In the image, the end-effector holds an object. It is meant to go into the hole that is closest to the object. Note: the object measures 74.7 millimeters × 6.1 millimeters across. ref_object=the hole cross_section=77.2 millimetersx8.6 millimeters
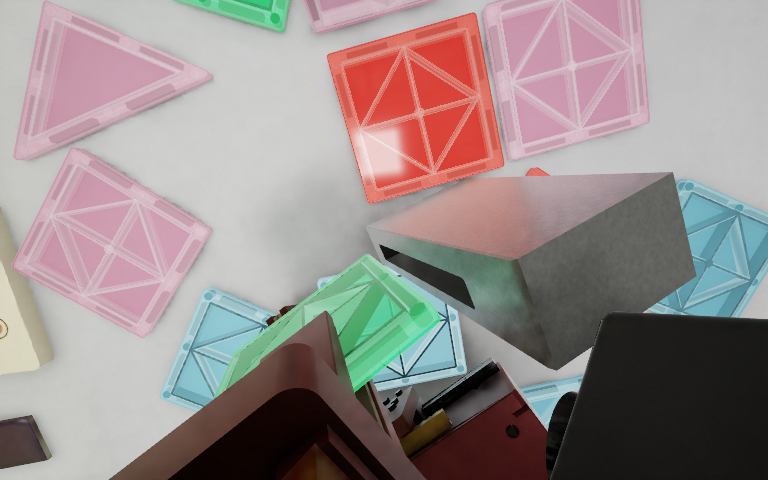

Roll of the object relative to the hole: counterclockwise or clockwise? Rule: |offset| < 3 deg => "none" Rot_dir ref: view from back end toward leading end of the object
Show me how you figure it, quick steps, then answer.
Across its leading end, its midline runs from [389, 269] to [398, 281]
Matched to the hole, that would run from [389, 269] to [398, 282]
So it's rolled about 2° clockwise
So: none
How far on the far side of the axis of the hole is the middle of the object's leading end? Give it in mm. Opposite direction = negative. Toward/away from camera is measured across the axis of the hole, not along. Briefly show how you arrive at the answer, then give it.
Leading end at [393, 275], hole at [410, 265]
Gap along the axis ≈ 5.8 mm
Pushed straight in, it lands at [407, 268]
Its miss has a component of 3.9 px farther from the camera
Scale that way ≈ 0.65 px/mm
Offset = 3.9 / 0.65 = 6.0 mm
So: 6.0
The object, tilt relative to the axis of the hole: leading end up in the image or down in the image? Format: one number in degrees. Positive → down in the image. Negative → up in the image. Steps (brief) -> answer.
Leading end at [393, 275]
20 mm back along its center line: [349, 309]
If it were straight, that would be at [343, 301]
The difference has a component of 10.0 px down in the image
At about 2.86 px/mm, that's 10.0 / 2.86 = 3.5 mm
Its back end leans asin(3.5 / 20) = 10° that way, so its leading end points up in the image
So: -10
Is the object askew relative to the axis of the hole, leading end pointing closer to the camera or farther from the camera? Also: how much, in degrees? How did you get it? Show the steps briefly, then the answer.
If it were straight, the object would be seen about 80° from end-on
It's seen about 84° from end-on
Its back end leans 84 - 80 = 4° farther from the camera, so its leading end points closer to the camera
So: Closer, 4 deg
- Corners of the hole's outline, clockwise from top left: [378, 243], [463, 278], [476, 310], [385, 259]
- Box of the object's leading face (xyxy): [367, 252, 443, 319]
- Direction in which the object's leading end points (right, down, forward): [0.79, -0.59, 0.14]
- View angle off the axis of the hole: 76 deg
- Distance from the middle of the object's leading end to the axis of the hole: 5.9 mm
